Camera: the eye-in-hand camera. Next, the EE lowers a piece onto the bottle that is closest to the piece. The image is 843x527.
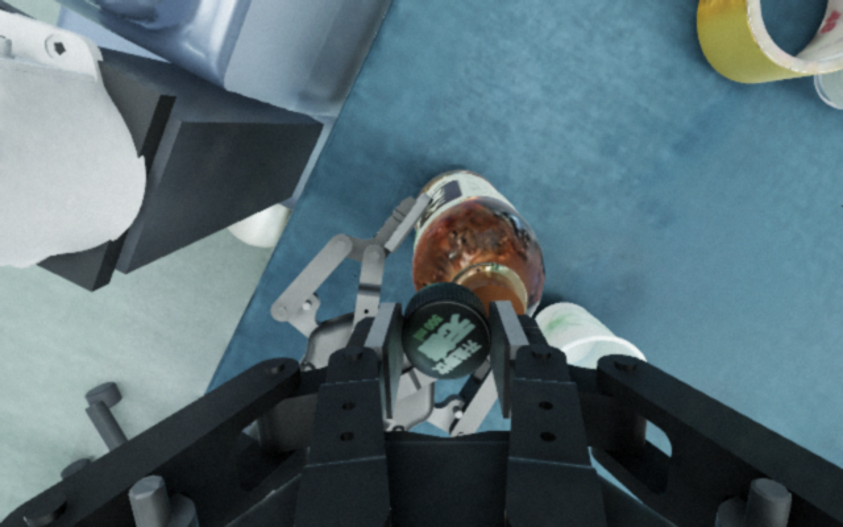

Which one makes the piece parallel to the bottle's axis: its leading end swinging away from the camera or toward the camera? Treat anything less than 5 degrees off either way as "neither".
neither
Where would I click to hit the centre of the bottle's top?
(490, 316)
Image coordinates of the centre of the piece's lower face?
(445, 321)
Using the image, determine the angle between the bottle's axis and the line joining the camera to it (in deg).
24 degrees
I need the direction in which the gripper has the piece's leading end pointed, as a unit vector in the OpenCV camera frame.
[0.05, -0.29, 0.96]
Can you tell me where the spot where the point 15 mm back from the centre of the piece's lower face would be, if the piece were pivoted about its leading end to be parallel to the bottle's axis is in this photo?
(445, 339)
